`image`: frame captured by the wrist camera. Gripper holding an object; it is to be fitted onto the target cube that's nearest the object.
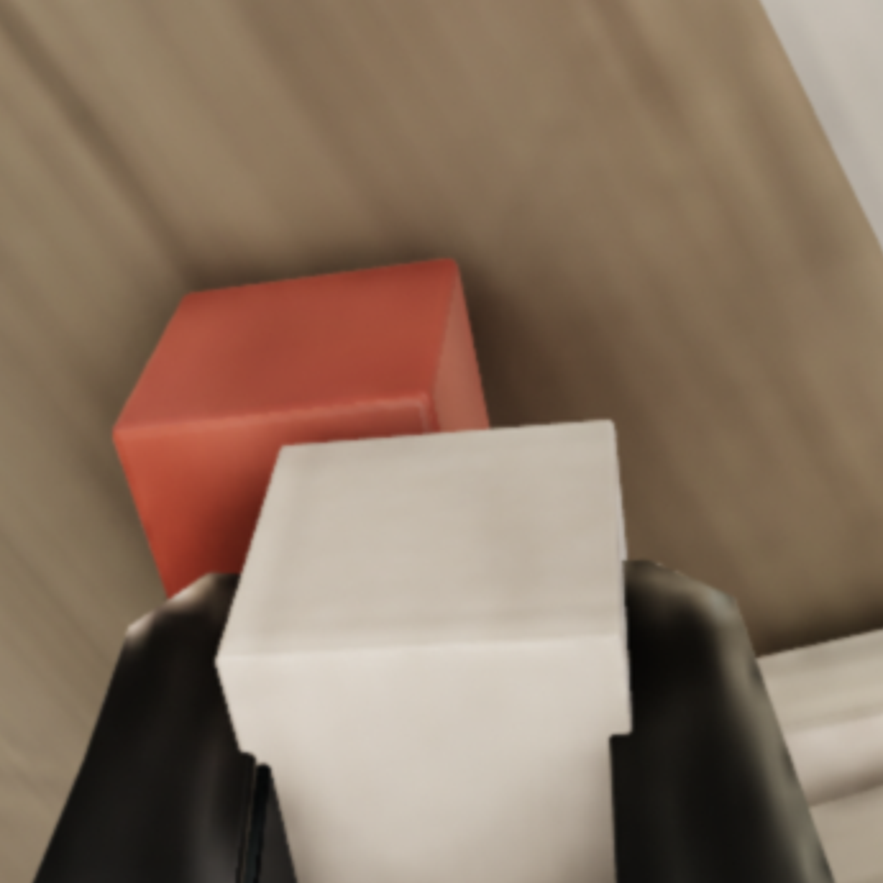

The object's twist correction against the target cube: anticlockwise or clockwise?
The twist correction is anticlockwise.

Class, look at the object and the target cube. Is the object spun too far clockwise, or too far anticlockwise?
clockwise

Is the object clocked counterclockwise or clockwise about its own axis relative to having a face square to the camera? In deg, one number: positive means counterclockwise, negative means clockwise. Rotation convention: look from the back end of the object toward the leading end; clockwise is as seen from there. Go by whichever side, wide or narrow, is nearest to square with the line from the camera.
12

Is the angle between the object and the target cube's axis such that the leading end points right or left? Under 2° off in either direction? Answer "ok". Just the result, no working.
ok

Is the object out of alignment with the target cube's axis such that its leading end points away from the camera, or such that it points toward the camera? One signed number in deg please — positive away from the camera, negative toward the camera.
0
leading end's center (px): (465, 566)
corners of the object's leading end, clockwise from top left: (279, 444), (613, 417), (638, 679), (337, 695)
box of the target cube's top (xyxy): [104, 392, 487, 681]
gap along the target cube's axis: 1 mm
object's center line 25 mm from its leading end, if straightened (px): (439, 763)
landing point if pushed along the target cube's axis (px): (466, 562)
